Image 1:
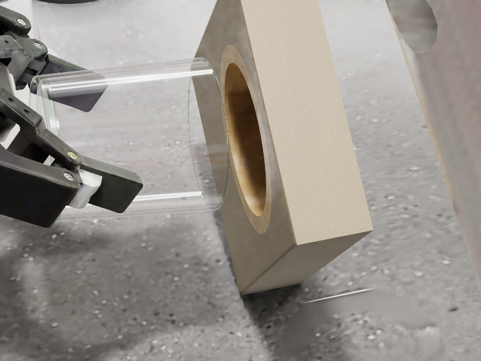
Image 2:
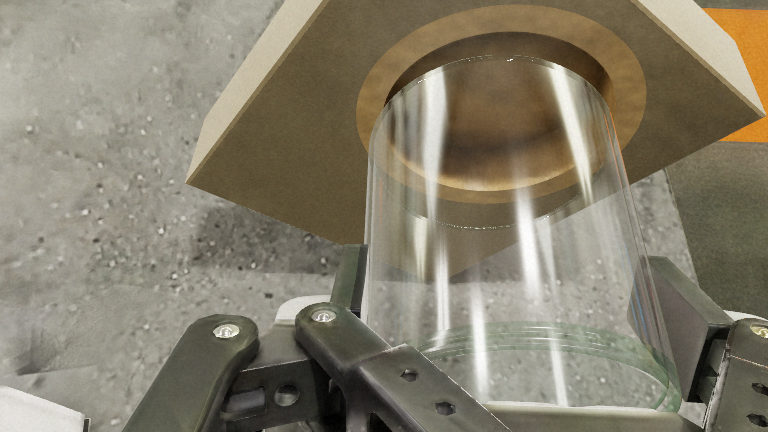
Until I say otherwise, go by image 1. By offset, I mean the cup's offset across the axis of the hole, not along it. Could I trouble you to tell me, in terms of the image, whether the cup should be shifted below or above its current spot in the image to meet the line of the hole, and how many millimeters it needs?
Below, 6.4 mm
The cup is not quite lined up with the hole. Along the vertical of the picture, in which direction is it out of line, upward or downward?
Upward
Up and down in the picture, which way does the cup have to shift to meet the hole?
Down
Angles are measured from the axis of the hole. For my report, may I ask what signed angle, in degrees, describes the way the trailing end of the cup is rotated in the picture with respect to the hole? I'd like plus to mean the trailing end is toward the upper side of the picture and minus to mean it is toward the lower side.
+4°
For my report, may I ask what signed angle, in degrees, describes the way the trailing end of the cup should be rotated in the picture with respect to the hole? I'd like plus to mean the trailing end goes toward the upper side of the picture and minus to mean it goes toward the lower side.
-4°
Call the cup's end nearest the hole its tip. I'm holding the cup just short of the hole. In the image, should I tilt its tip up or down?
Up
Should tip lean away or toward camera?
toward
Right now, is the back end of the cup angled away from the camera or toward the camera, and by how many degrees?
Toward the camera, 4 degrees
